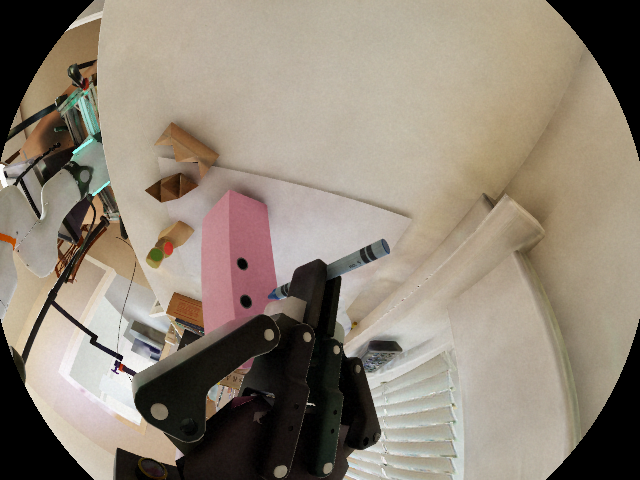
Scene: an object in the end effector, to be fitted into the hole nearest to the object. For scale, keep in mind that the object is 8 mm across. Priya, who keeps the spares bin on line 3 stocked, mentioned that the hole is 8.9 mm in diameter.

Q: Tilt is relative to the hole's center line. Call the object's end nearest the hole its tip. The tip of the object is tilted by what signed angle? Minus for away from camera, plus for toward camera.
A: -3°
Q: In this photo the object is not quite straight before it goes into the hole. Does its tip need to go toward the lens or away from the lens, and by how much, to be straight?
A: Toward the lens, 3°
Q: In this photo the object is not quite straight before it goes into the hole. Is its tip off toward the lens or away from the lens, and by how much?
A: Away from the lens, 3°
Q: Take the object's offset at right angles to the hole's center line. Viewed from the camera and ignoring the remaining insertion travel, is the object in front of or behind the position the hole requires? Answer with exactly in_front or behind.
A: behind
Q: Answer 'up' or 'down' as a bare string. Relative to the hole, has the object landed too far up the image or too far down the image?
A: down
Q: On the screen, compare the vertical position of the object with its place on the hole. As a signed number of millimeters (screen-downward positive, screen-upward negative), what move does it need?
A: -3.6 mm
